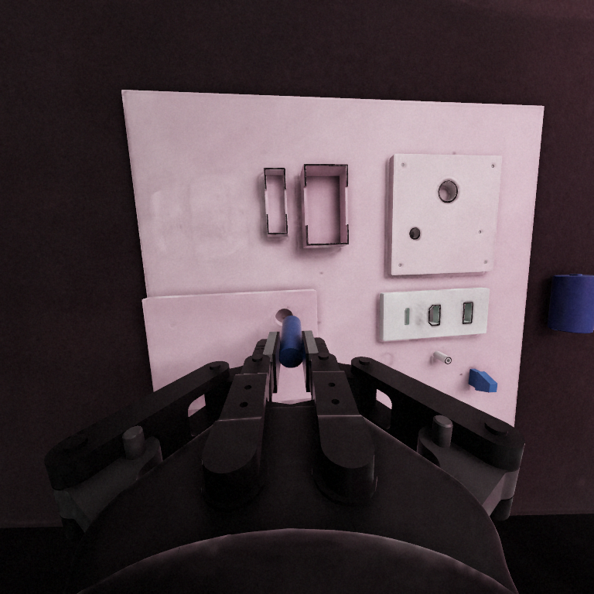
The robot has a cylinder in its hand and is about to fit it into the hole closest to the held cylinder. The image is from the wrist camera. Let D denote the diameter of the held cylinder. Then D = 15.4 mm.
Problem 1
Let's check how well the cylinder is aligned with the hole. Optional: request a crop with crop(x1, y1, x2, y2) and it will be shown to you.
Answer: crop(230, 290, 330, 390)
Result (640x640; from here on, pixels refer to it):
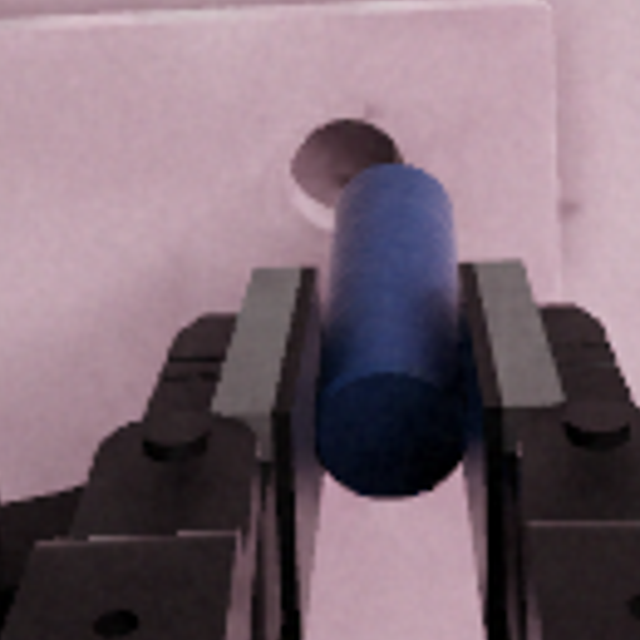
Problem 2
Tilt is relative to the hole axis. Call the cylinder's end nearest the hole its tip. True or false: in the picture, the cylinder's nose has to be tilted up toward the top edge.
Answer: False
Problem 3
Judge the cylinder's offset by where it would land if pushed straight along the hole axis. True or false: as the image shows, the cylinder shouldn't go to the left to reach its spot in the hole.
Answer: False
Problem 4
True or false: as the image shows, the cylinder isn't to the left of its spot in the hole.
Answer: True
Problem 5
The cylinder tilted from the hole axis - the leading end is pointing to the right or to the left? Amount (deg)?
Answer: Right, 5 deg
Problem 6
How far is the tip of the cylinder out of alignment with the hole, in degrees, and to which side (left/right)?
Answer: 5 degrees, right
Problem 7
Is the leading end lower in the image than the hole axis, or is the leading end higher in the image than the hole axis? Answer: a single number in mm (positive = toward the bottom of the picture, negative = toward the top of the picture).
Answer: 0
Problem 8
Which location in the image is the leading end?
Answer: [394, 217]
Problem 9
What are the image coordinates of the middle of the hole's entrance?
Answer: [347, 176]
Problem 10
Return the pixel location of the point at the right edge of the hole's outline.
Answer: [404, 175]
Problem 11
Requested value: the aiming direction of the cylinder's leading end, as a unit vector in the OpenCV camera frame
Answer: [-0.01, -0.31, 0.95]
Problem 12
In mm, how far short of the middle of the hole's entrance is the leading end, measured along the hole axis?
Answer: Can't tell exactly from nearly end-on: about 3 to 25 mm. A look from the side would settle it.
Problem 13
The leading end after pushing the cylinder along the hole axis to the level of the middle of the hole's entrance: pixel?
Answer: [380, 178]
